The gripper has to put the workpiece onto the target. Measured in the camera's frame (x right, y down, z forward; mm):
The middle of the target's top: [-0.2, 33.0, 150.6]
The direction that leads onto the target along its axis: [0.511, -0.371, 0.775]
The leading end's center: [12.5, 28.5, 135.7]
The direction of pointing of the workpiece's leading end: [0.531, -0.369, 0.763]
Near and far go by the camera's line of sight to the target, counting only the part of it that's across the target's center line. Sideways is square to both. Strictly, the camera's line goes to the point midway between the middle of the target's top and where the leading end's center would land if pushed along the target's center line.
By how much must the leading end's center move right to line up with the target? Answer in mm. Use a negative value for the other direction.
-9
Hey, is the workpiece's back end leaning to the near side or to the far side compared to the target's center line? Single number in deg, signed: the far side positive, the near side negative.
+1
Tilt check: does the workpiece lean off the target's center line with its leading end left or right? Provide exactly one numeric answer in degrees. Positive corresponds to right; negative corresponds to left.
+1
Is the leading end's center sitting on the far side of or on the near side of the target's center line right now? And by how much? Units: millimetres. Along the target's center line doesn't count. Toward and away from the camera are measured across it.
Near side, 18 mm
